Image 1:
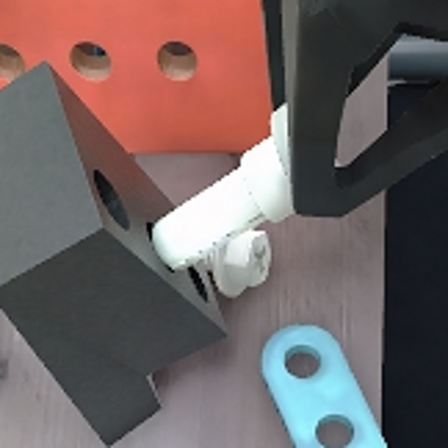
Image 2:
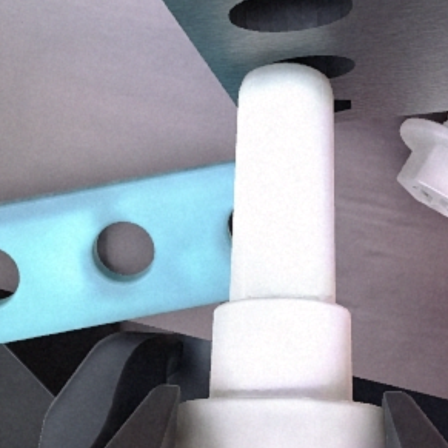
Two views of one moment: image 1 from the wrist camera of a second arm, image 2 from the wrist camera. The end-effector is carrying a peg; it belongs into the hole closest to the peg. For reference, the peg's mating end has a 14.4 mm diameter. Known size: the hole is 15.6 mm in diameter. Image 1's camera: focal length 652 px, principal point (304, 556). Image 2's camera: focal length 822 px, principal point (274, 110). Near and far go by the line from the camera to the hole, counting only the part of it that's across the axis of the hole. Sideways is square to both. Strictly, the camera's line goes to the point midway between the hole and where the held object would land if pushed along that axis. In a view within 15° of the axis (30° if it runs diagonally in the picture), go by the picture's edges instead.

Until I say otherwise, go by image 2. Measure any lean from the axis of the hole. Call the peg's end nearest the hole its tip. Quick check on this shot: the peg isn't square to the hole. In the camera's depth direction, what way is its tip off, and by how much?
Away from the camera, 13°

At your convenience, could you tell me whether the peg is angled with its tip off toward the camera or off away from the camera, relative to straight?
Away

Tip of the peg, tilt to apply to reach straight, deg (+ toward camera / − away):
13°

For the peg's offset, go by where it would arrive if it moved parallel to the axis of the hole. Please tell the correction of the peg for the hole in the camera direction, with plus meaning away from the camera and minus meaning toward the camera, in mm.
+2.6 mm

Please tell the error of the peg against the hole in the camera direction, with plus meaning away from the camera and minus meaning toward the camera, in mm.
-2.6 mm

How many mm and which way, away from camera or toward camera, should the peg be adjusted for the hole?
2.6 mm away from the camera.

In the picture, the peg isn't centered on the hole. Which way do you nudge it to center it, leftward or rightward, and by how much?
Rightward, 3.2 mm

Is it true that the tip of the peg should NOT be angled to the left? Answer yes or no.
no
